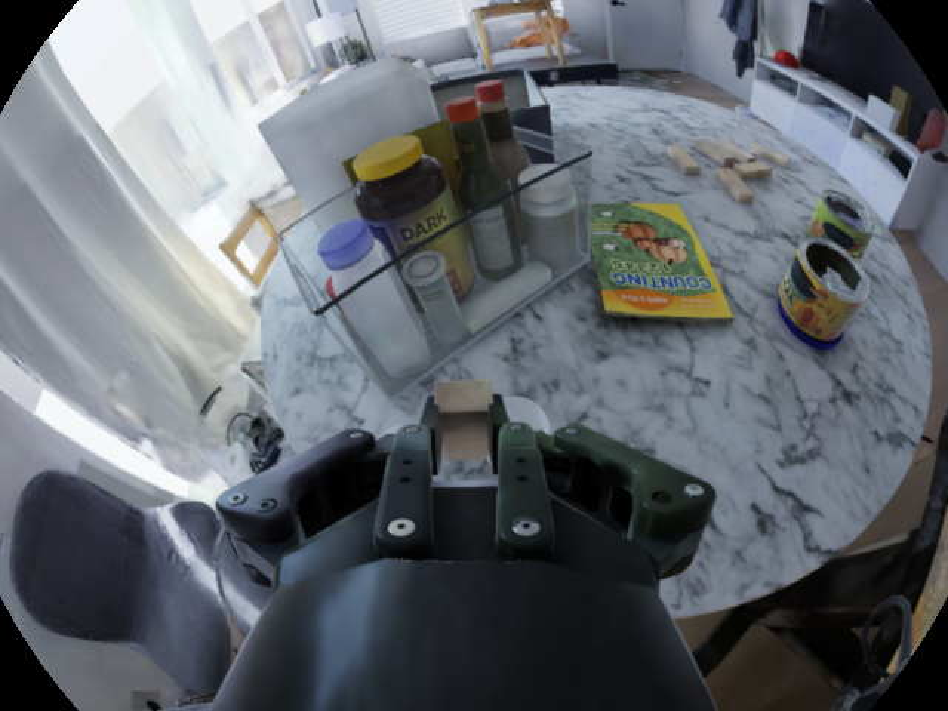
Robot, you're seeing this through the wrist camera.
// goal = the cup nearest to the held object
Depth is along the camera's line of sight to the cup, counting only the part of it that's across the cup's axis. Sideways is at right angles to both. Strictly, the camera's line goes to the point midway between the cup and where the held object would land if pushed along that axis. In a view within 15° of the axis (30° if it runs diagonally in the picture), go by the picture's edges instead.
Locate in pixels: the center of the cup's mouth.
(511, 429)

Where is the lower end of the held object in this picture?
(467, 448)

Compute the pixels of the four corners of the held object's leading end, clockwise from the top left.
(446, 437), (486, 435), (488, 459), (447, 461)

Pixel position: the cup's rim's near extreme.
(527, 459)

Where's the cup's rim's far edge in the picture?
(497, 401)

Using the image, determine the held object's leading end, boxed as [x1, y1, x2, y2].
[446, 435, 488, 461]

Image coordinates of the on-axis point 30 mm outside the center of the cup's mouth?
(505, 408)

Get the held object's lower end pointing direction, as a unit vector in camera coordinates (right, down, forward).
[0.00, 0.52, 0.85]

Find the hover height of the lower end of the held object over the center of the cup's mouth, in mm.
6.8

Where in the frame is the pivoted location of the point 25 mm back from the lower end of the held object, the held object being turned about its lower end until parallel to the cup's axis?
(456, 433)

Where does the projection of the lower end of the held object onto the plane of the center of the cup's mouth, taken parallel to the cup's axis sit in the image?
(469, 452)

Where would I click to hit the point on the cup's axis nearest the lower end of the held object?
(510, 425)

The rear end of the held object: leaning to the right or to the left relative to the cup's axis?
right

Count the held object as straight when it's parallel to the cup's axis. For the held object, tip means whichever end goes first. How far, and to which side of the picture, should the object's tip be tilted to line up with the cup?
10° to the right

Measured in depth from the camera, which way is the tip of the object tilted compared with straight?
Away from the camera

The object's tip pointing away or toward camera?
away

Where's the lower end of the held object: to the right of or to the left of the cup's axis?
left

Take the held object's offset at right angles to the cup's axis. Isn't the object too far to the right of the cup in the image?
No
